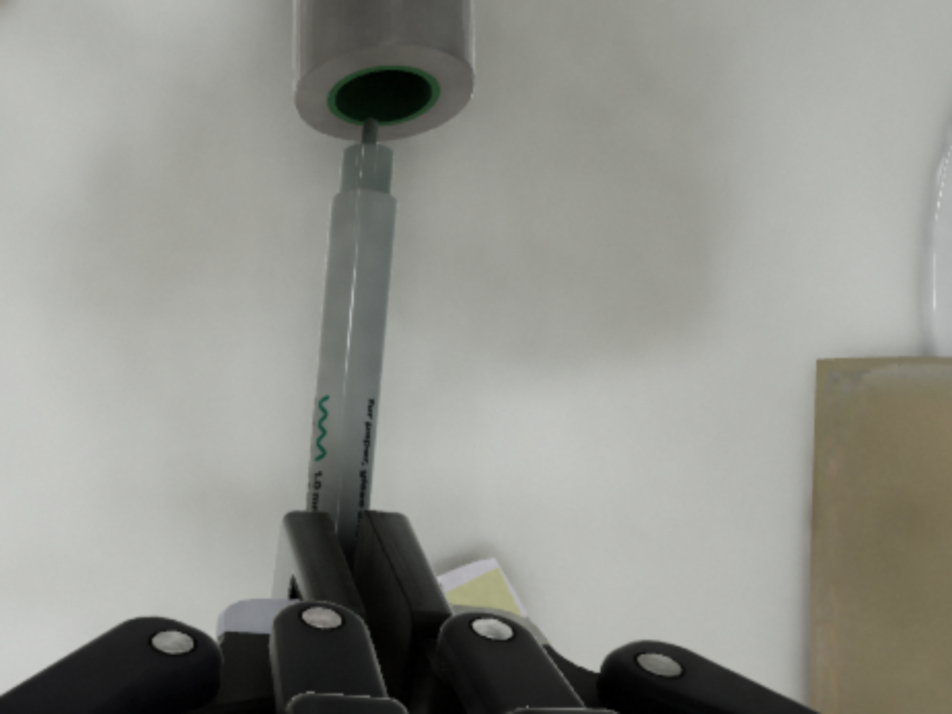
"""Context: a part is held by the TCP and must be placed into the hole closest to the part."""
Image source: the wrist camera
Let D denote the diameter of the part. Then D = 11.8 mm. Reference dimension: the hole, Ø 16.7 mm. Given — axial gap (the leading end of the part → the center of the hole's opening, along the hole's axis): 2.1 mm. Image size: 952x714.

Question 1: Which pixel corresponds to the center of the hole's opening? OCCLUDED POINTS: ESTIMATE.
[383, 97]
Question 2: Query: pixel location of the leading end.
[371, 118]
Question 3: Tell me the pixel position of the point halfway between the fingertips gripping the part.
[336, 563]
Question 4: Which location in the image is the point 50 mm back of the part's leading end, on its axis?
[346, 396]
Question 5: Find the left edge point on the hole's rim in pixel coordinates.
[334, 101]
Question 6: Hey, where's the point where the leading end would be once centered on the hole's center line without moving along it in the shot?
[383, 108]
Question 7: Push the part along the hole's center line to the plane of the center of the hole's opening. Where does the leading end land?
[371, 107]
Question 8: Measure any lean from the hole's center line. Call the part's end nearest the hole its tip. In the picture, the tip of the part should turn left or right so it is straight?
left
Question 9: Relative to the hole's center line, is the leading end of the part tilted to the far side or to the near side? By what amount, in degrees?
Near side, 4 deg
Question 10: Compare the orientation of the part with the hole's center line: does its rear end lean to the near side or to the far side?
Far side
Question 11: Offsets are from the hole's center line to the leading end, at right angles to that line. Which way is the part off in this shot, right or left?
It's off to the left.
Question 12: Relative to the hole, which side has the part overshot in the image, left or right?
Left
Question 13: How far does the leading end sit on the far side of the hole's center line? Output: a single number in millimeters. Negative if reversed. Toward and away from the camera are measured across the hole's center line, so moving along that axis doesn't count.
3.0
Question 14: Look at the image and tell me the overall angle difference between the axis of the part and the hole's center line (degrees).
7 deg
